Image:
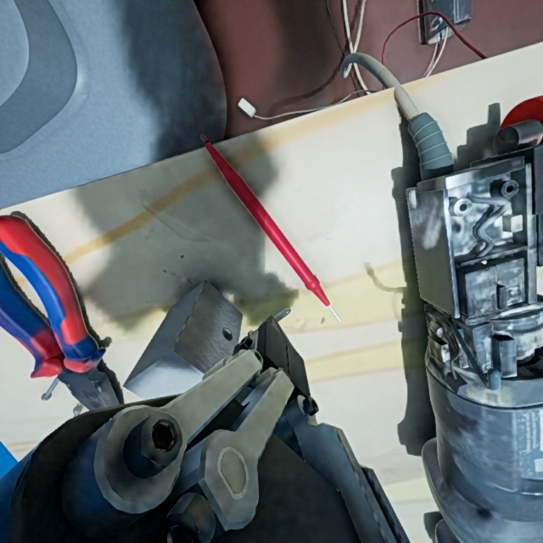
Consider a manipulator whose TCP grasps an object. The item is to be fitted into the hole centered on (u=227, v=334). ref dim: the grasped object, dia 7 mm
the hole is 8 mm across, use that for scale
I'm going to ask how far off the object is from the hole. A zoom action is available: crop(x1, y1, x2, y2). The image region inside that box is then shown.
crop(200, 290, 300, 390)
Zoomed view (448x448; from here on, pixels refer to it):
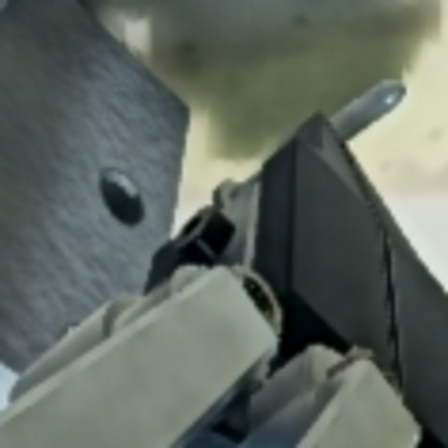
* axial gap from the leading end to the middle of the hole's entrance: 8 mm
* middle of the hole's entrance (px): (122, 198)

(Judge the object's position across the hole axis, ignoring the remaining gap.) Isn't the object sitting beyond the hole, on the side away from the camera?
Yes

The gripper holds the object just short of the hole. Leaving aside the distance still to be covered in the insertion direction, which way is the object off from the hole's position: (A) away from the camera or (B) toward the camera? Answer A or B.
A

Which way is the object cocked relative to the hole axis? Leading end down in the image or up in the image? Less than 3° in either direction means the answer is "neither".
neither

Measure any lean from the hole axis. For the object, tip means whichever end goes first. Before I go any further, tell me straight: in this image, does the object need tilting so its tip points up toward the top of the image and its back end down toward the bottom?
Yes
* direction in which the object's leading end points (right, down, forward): [-0.74, 0.59, 0.33]
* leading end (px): (224, 211)

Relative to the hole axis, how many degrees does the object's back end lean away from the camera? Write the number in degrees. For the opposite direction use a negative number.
-4

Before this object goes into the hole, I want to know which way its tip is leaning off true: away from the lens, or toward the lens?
Away from the lens
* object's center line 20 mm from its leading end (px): (332, 135)
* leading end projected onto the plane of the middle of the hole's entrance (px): (178, 241)
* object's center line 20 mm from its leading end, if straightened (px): (338, 137)
